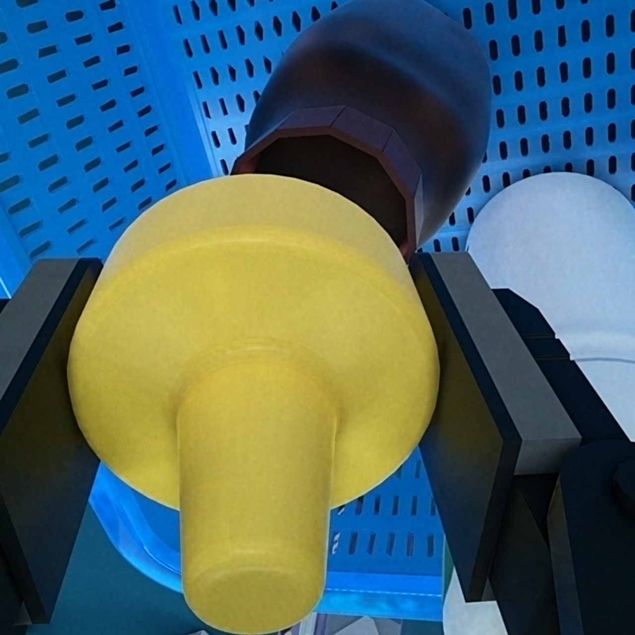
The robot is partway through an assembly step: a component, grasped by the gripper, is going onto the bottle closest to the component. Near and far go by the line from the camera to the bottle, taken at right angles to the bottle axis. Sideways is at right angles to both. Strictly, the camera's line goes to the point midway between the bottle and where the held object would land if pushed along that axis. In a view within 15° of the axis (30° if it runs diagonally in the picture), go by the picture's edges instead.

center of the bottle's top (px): (315, 226)
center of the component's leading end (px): (259, 323)
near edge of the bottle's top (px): (366, 139)
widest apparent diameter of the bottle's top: 202 px
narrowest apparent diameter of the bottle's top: 181 px
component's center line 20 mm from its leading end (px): (257, 428)
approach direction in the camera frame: [0.22, -0.51, 0.83]
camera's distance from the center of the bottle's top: 11.1 cm
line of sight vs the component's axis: 33°
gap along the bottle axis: 32.4 mm
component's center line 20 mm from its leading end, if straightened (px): (201, 422)
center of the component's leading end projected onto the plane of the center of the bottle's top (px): (315, 227)
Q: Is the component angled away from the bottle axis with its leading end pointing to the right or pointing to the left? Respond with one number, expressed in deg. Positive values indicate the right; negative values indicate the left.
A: -15
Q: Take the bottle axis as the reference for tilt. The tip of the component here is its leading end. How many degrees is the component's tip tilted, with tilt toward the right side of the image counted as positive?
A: -15°
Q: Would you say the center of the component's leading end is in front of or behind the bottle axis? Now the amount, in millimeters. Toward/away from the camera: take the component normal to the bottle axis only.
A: 0.1 mm behind
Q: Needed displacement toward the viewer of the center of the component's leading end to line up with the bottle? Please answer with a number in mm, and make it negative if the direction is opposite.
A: 0.1
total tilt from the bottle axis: 17°
